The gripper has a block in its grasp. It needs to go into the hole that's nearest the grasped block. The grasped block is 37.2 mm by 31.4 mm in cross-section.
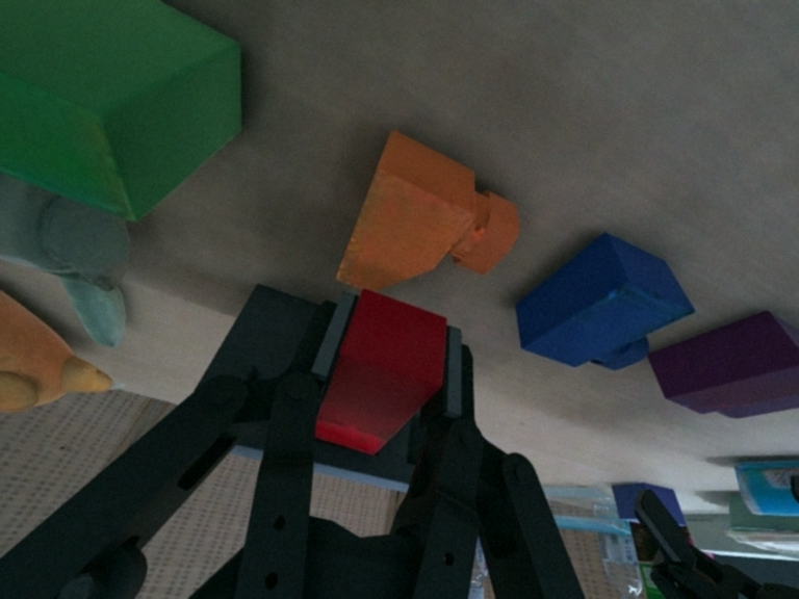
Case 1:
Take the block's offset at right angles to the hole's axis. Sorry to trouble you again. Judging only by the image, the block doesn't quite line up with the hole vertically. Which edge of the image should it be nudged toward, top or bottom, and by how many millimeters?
Top, 1 mm
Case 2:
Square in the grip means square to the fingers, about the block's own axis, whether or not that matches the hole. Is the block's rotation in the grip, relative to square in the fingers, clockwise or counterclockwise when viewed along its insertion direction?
Clockwise
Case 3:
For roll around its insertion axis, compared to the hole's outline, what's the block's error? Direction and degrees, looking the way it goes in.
Clockwise 3°
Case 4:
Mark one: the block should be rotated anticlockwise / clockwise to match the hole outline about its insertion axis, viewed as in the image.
anticlockwise
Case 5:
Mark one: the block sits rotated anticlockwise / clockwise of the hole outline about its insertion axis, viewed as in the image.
clockwise
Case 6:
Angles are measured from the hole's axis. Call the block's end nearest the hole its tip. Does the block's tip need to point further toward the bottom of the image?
No
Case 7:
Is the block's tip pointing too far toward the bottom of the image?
Yes
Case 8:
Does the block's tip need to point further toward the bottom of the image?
No
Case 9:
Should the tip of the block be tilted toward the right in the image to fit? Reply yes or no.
no
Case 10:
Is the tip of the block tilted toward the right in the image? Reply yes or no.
yes
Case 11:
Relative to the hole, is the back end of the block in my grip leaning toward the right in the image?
No
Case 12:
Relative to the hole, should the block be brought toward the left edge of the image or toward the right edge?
It should be brought toward the right edge.
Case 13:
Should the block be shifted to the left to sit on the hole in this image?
No
